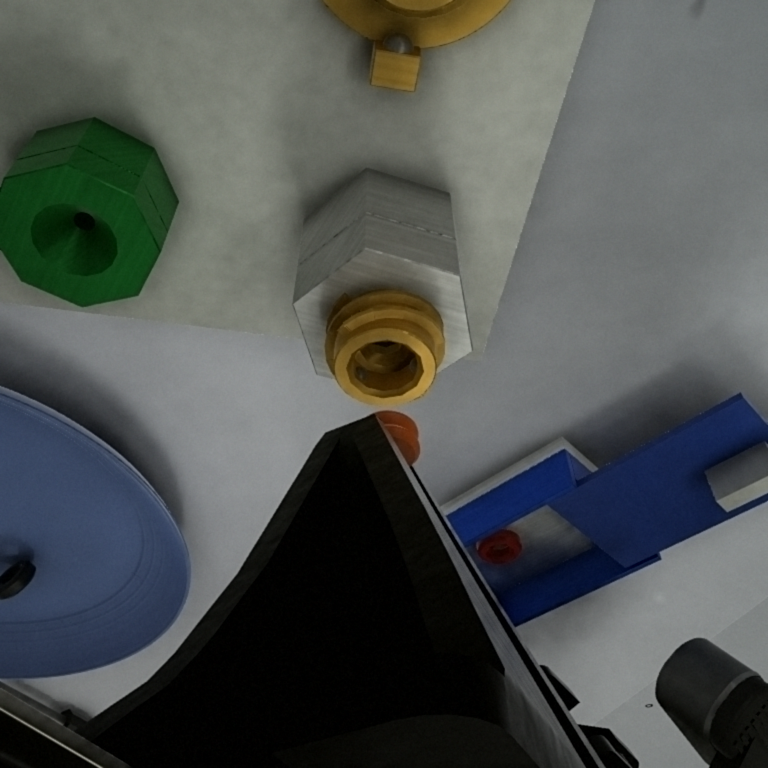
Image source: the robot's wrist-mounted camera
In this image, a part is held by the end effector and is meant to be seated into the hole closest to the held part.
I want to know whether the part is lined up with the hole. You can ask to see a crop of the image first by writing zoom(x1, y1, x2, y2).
zoom(300, 300, 490, 490)
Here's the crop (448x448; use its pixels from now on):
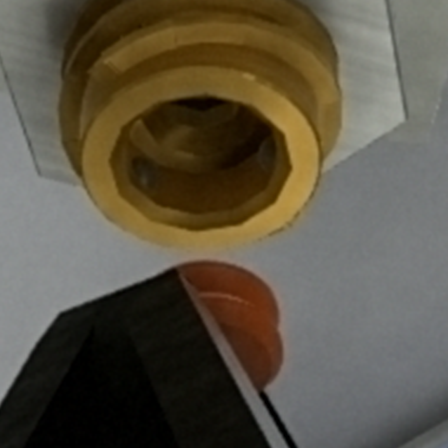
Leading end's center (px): [202, 306]
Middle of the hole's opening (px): [200, 164]
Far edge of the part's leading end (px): [202, 359]
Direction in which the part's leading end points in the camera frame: [-0.05, -0.65, 0.76]
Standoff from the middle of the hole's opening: 11 mm
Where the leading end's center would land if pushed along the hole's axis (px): [201, 209]
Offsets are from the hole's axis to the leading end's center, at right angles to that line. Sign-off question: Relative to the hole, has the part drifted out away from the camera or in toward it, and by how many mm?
Out away from the camera, 5 mm
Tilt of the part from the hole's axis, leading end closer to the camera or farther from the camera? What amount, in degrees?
1° farther
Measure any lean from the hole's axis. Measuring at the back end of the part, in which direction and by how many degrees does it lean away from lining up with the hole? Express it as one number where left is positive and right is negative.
-3°
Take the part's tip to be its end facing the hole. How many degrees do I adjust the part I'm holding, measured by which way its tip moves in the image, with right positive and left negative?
3°
